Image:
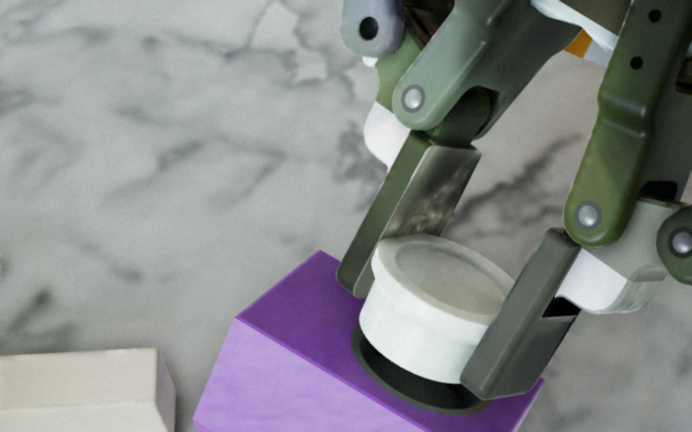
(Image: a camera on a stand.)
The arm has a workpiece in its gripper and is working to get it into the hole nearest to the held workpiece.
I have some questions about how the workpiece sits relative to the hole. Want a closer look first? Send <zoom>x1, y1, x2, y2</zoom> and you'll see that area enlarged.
<zoom>260, 122, 570, 432</zoom>
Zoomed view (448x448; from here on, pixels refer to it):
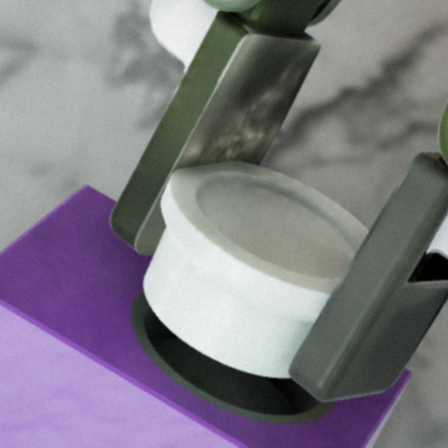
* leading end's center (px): (233, 317)
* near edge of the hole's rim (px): (212, 396)
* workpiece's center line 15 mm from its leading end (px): (274, 234)
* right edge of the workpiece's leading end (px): (322, 361)
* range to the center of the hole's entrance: 31.2 cm
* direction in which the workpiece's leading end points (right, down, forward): [-0.37, 0.84, 0.41]
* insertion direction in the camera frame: [-0.36, 0.82, 0.44]
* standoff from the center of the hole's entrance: 7.5 mm
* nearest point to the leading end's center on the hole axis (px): (255, 310)
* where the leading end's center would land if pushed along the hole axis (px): (214, 357)
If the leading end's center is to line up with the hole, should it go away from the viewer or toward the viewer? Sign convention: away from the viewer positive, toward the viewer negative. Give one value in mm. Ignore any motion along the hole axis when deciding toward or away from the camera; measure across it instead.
4.9
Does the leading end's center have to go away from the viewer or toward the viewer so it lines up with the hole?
away
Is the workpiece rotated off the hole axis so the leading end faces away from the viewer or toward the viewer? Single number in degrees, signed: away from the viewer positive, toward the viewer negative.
-2
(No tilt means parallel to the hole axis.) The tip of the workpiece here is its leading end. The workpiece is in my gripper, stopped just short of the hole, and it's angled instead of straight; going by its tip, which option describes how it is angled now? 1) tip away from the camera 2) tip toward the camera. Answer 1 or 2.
2
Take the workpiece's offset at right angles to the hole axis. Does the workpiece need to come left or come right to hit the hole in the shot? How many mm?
Right, 2.4 mm
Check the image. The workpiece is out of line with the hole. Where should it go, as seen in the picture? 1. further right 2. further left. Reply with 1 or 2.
1
